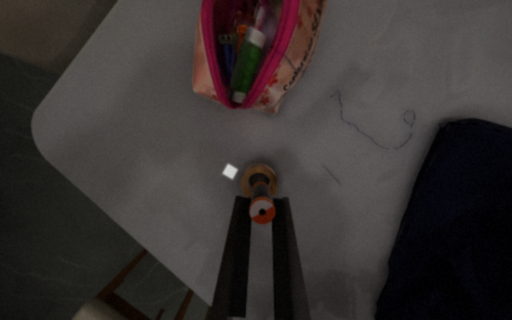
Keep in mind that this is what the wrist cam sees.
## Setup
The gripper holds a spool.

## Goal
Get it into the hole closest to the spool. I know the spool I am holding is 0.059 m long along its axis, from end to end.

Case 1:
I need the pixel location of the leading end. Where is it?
(260, 190)
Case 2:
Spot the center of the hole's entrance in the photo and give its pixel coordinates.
(258, 184)
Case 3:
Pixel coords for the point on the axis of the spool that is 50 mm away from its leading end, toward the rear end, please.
(262, 207)
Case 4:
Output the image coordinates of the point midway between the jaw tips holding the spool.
(261, 206)
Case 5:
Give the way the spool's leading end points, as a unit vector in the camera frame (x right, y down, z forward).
[0.01, -0.07, 1.00]
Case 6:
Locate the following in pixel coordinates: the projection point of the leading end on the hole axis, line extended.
(258, 192)
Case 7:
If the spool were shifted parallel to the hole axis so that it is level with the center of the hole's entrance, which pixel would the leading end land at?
(260, 182)
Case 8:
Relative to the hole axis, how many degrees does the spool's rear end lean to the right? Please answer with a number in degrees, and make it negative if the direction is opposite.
+1.2
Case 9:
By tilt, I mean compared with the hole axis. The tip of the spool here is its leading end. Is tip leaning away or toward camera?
away
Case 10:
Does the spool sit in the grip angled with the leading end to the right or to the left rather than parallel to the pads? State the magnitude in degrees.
left, 1.9°
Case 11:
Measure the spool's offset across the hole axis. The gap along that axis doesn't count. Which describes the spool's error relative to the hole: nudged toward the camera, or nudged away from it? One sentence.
It's nudged toward the camera.
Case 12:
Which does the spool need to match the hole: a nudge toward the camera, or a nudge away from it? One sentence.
It needs a nudge away from the camera.
